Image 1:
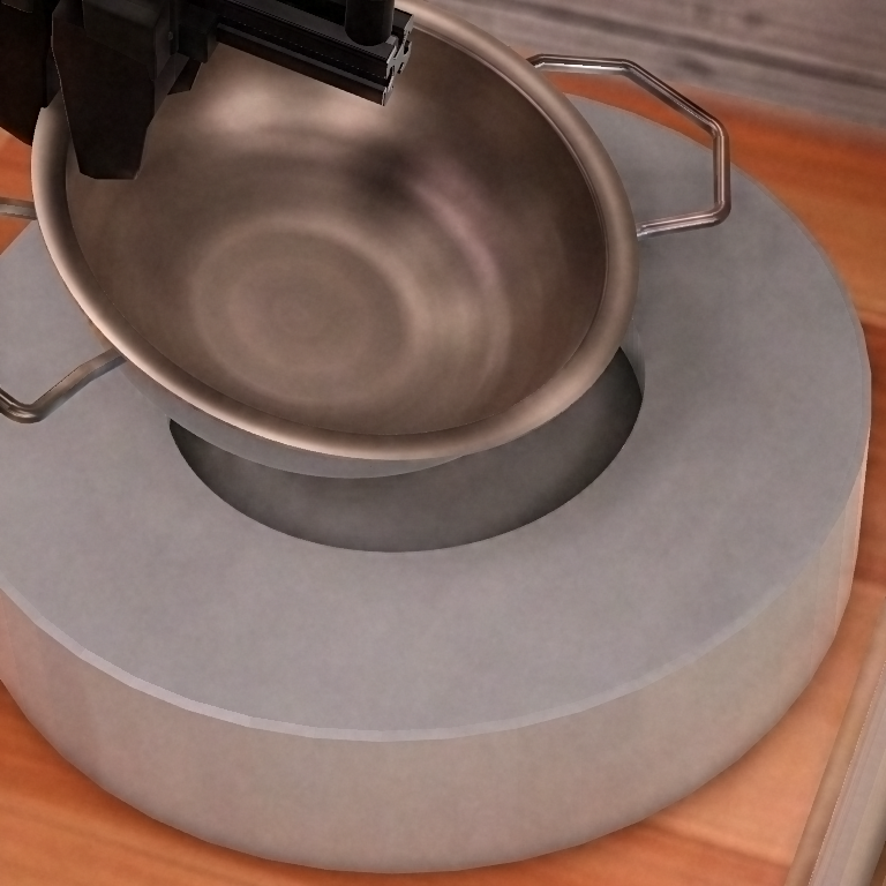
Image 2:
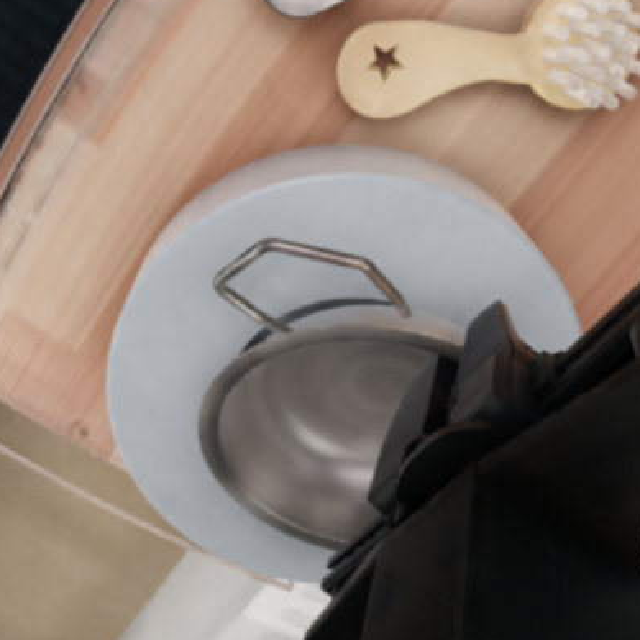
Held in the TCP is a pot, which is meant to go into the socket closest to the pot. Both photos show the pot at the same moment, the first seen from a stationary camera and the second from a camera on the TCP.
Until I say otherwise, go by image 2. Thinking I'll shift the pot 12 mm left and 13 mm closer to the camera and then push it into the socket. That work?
Not yet. That move goes the wrong way. Tilt the pot's rear end 14° right and 13° closer to the camera, pivoting on its leading end. Move the pot 12 mm left and 13 mm farther from the camera. Then slide it straight in.
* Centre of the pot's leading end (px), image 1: [299, 318]
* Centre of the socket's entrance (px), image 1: [403, 370]
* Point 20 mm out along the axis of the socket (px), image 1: [397, 279]
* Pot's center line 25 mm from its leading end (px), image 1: [335, 220]
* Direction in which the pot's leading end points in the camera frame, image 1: [-0.26, 0.57, 0.78]
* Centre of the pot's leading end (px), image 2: [385, 383]
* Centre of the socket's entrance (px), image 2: [351, 414]
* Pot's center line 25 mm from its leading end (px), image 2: [378, 450]
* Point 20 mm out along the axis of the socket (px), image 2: [357, 453]
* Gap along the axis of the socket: 7 mm
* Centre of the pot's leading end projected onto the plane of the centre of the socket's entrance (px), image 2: [382, 371]
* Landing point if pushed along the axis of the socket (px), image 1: [302, 348]

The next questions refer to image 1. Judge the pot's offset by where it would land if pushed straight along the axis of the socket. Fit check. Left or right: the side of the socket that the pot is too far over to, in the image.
Left

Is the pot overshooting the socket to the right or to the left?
left
